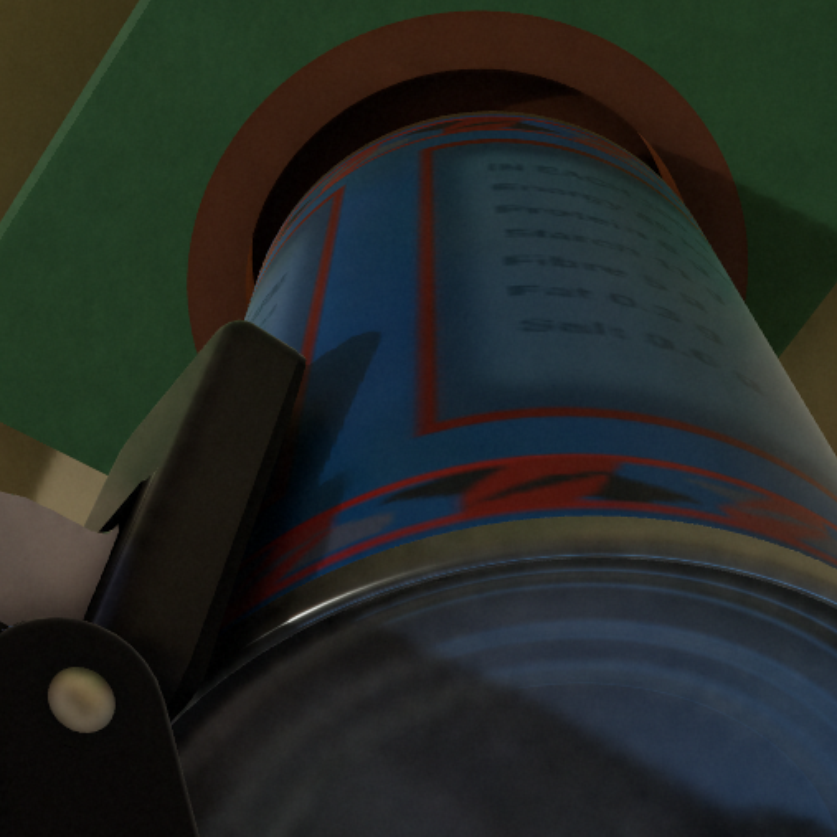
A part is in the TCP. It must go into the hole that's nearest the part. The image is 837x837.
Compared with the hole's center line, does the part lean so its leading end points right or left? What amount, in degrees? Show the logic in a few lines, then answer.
Leading end at (490, 337)
50 mm back along its center line: (510, 511)
If it were straight, that would be at (535, 504)
The difference has a component of 26.4 px left
At about 8.35 px/mm, that's 26.4 / 8.35 = 3.2 mm
Its back end leans asin(3.2 / 50) = 4° that way, so its leading end points right
So: 4° right

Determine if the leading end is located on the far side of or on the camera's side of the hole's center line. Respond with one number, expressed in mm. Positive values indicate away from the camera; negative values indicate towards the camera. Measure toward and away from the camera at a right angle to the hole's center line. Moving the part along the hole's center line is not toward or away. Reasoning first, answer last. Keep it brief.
Leading end at (490, 337), hole at (476, 291)
Gap along the axis ≈ 12.5 mm
Pushed straight in, it lands at (482, 307)
Its miss has a component of 17.0 px away from the camera
Scale that way ≈ 5.58 px/mm
Offset = 17.0 / 5.58 = 3.0 mm
So: 3.0

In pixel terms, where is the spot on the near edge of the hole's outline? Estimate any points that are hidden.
(418, 76)

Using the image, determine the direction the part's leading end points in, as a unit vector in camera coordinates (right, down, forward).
[-0.08, -0.32, 0.94]

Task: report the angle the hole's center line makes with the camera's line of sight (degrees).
22

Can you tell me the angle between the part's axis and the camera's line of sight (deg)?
25

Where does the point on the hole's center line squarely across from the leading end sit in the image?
(484, 320)
